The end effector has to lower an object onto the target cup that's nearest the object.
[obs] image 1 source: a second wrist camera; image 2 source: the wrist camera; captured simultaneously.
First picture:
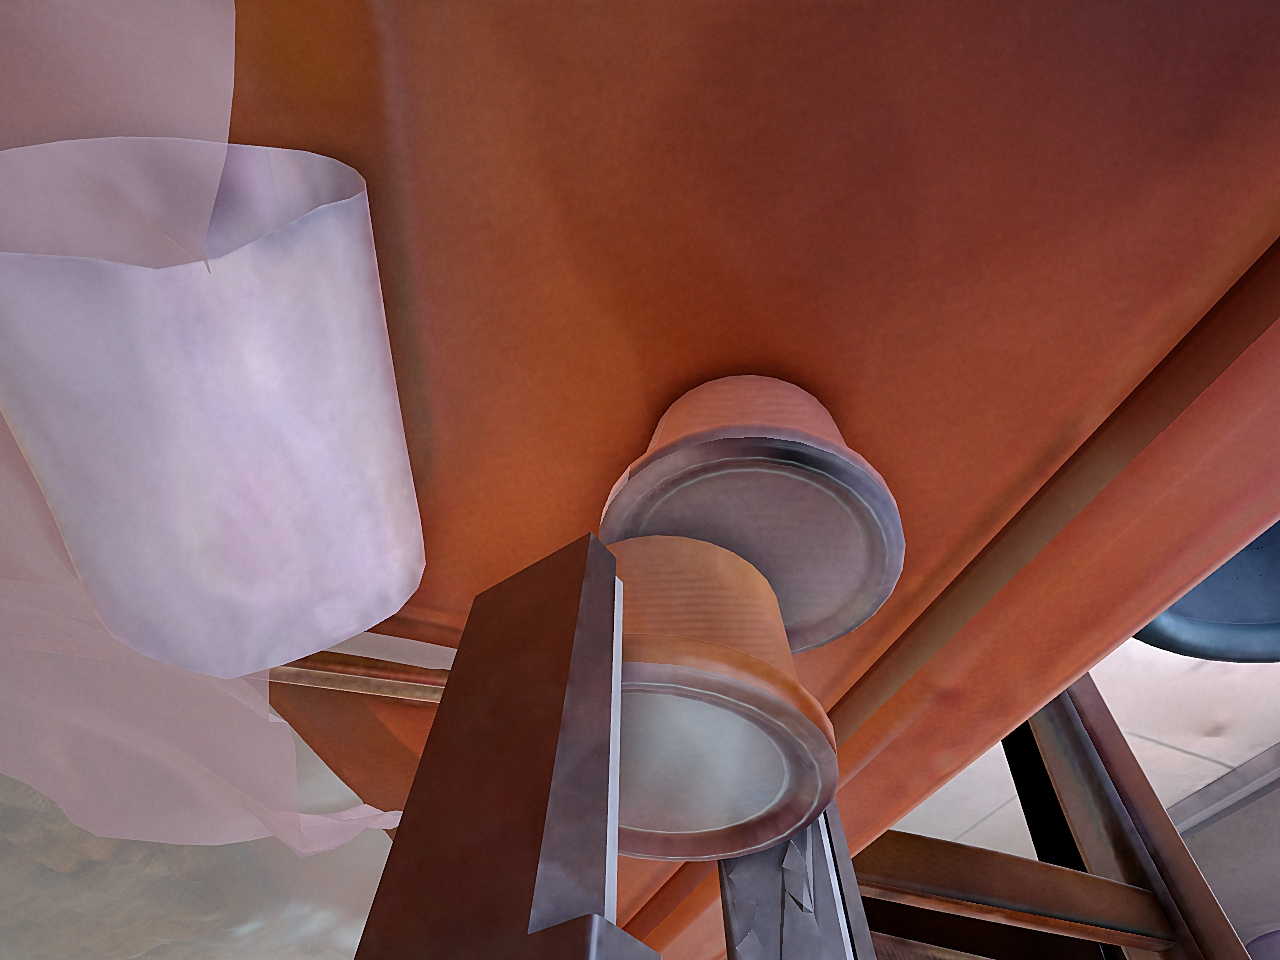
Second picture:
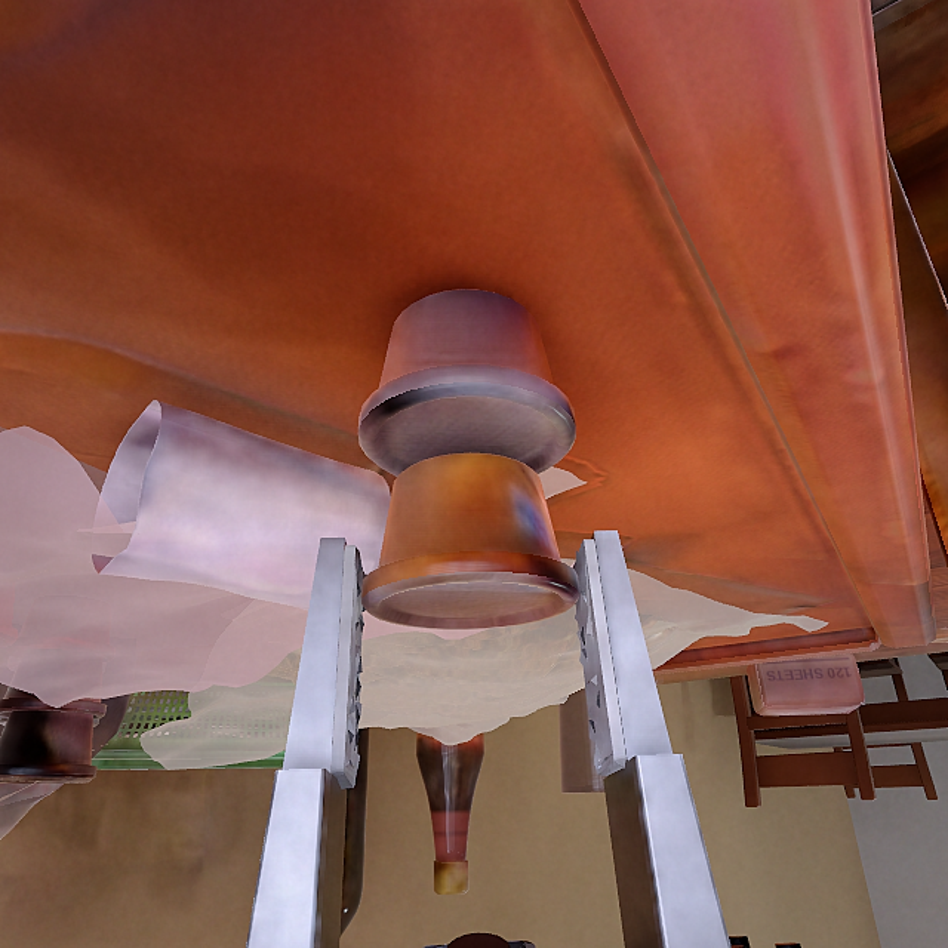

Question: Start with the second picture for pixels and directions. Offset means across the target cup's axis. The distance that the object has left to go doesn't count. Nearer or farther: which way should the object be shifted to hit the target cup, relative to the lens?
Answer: Nearer
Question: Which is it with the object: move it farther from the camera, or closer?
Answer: Move it closer to the camera, 13 mm.
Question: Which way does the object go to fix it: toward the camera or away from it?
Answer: Toward the camera, 13 mm.
